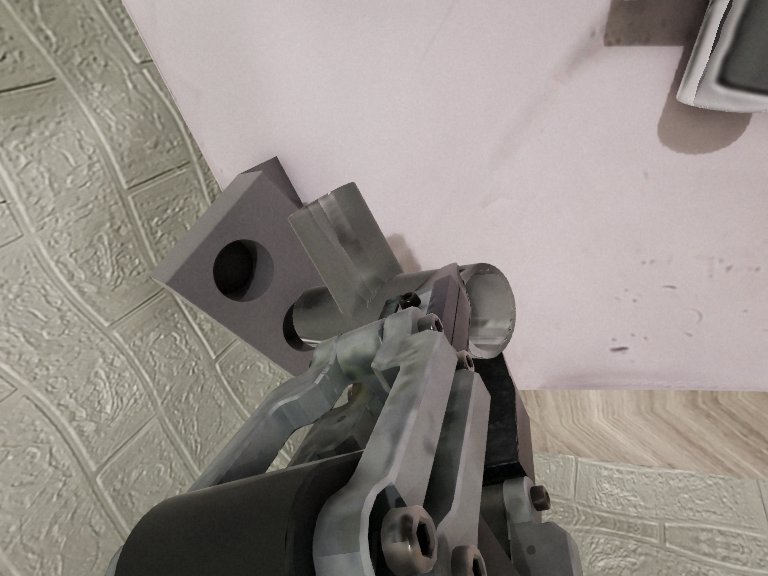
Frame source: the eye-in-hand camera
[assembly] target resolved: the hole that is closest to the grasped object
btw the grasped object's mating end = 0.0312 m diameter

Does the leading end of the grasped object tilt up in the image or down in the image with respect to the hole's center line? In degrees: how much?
down, 10°
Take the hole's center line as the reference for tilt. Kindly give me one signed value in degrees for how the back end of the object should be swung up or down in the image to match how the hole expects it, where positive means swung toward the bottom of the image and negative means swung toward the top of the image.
+10°
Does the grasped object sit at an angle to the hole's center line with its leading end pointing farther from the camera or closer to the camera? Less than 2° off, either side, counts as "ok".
farther
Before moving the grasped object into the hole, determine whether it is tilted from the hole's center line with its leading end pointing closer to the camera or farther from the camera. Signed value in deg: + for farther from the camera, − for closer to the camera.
5
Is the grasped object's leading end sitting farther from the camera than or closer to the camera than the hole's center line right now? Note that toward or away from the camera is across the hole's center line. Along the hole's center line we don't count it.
closer
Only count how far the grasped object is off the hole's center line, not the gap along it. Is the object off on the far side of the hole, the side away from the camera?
No
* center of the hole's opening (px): [308, 324]
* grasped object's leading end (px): [319, 316]
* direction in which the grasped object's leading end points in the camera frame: [-0.62, 0.07, 0.78]
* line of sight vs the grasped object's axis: 31°
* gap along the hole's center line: 32 mm
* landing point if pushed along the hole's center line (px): [289, 306]
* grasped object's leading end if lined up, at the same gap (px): [339, 335]
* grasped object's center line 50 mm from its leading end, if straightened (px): [382, 337]
